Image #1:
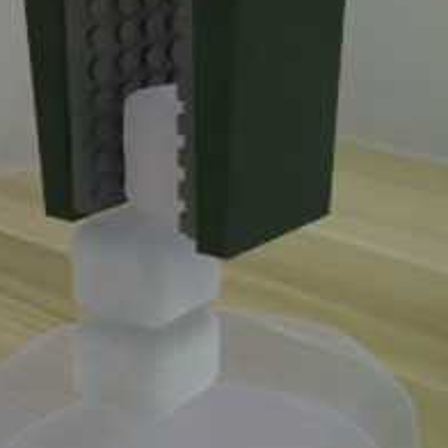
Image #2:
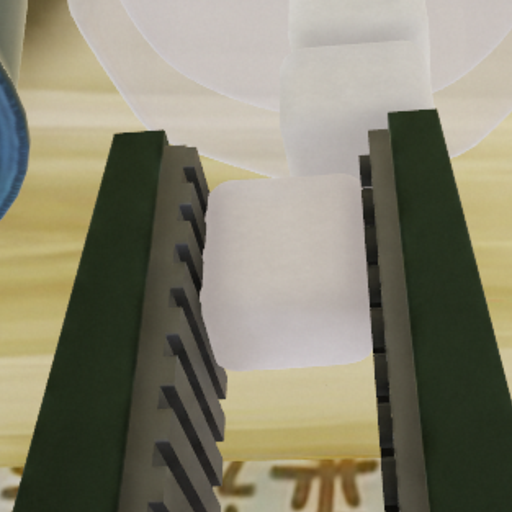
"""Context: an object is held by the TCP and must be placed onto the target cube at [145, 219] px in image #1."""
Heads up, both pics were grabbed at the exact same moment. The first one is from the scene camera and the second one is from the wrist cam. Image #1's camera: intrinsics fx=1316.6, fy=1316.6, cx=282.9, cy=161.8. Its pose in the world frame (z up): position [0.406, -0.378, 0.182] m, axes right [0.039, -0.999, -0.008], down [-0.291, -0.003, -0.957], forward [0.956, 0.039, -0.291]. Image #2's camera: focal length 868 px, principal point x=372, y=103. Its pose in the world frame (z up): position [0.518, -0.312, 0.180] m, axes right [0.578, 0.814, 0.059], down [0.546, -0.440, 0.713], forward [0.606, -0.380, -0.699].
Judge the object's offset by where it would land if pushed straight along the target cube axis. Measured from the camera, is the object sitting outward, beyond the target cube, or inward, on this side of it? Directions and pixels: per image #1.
Inward

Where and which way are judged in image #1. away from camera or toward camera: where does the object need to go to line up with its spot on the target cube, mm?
away from camera, 4.2 mm

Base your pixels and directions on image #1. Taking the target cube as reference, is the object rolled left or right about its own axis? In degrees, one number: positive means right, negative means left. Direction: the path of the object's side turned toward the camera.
-3

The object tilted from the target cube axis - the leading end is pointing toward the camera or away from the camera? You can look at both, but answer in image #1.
toward

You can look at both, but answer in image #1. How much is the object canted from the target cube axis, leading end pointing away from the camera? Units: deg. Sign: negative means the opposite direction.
-2

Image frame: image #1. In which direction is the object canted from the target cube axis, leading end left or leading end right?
left

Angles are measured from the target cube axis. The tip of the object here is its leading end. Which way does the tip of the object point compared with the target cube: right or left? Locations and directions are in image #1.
Left
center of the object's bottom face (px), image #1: x=193, y=210
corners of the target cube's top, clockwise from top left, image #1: x=67, y=224, x=139, y=195, x=221, y=213, x=151, y=245
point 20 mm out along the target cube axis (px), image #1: x=139, y=77
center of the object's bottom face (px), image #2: x=290, y=202
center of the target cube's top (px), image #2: x=362, y=172
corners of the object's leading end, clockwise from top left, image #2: x=206, y=171, x=363, y=162, x=364, y=230, x=223, y=238
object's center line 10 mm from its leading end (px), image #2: x=290, y=287
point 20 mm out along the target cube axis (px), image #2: x=373, y=343
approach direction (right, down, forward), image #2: [-0.06, -0.71, 0.70]
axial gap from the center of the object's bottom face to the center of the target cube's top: 2.5 mm
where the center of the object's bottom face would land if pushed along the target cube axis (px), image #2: x=290, y=184
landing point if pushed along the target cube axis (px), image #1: x=193, y=227

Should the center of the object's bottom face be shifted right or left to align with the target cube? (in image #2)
right

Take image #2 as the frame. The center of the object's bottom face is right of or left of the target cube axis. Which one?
left

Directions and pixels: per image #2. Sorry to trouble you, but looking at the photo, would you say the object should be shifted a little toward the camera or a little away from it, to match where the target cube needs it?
toward
